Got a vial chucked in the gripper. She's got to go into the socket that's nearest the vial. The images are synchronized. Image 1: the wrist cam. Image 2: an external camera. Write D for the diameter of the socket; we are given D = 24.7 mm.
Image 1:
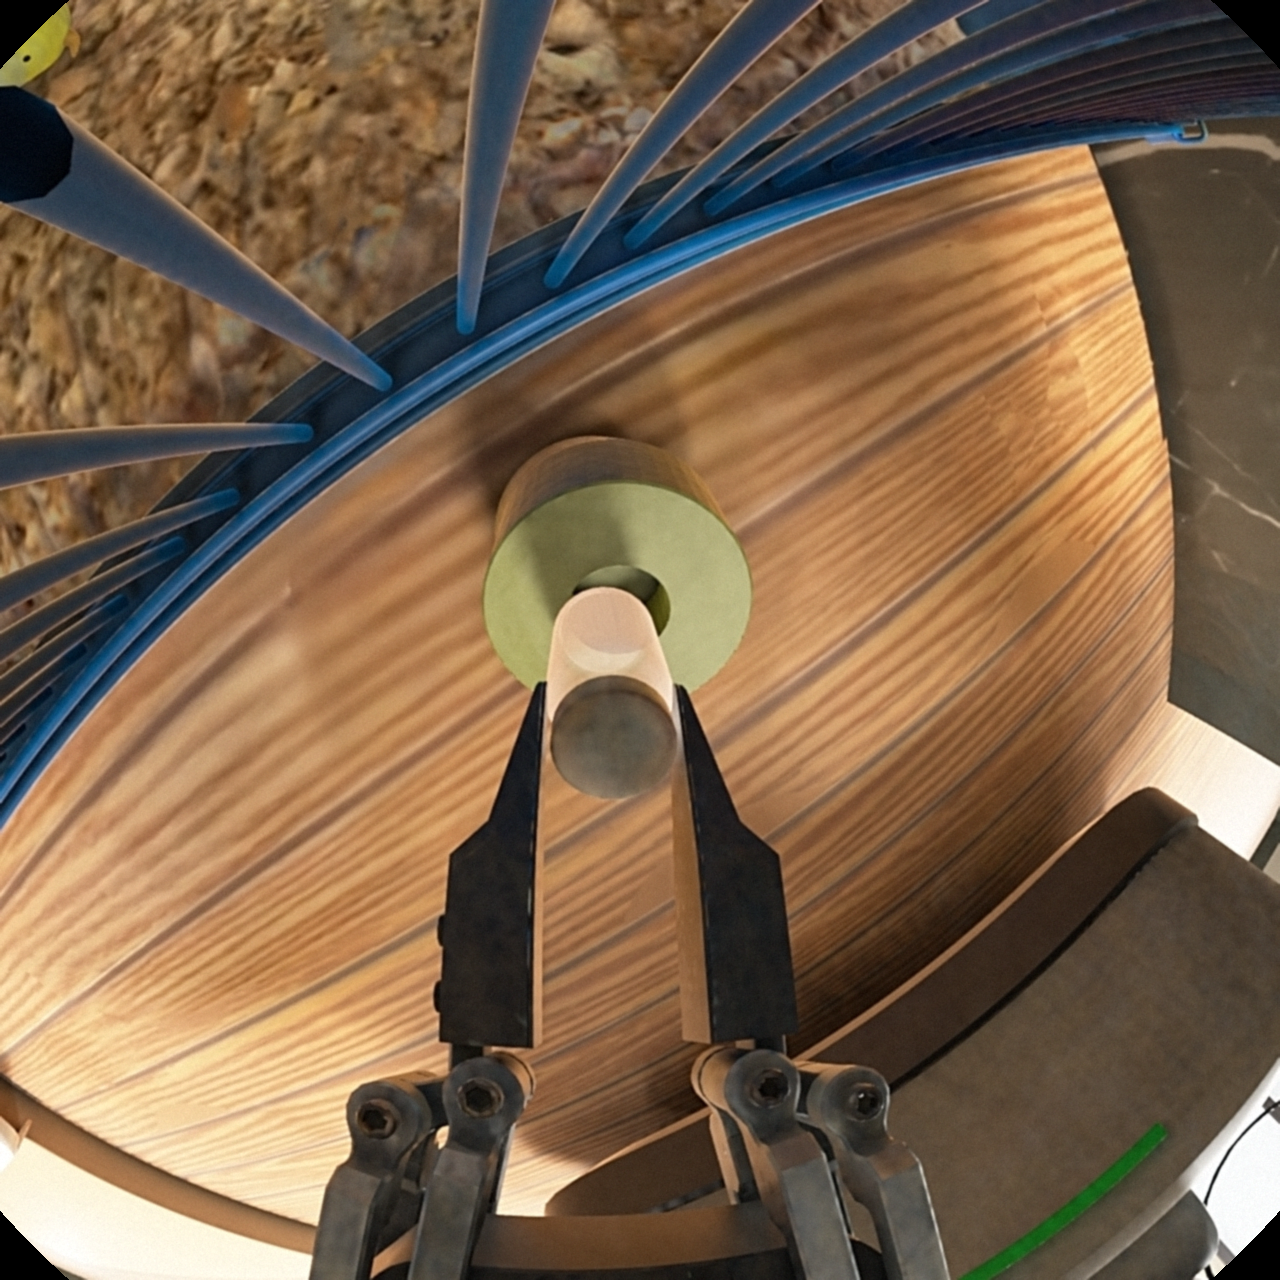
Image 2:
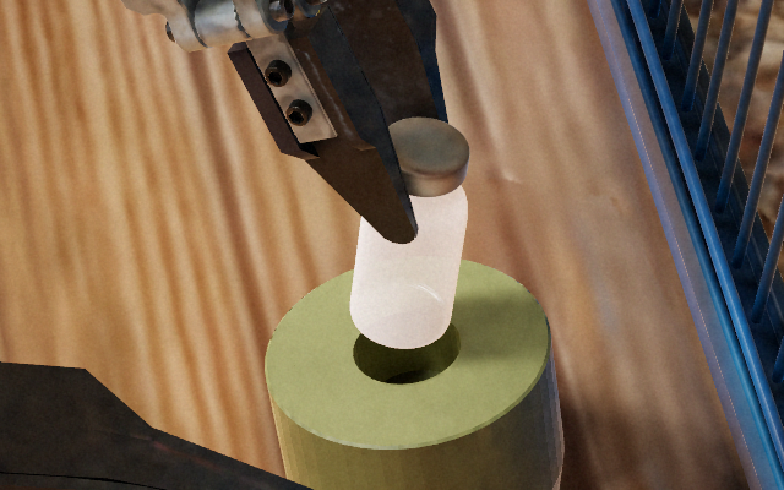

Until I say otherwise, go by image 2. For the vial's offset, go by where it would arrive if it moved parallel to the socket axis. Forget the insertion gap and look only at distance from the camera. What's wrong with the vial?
Too far from the camera.
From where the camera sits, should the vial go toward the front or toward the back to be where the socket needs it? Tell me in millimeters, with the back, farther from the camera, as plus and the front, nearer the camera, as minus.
-4 mm
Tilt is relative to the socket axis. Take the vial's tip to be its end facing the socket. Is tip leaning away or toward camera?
away
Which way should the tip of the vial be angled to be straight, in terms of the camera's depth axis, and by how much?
Toward the camera, 5.1°
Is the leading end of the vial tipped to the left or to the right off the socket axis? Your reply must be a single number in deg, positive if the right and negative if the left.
-12.8
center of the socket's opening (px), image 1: (619, 611)
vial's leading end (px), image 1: (603, 633)
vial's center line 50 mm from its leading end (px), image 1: (613, 743)
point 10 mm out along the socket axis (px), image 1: (621, 635)
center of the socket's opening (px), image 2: (406, 347)
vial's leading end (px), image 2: (399, 316)
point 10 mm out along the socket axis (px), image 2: (401, 314)
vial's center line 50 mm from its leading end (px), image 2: (424, 151)
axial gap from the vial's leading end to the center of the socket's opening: 6 mm
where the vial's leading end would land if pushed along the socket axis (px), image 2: (402, 334)
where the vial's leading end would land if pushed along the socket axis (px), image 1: (602, 620)
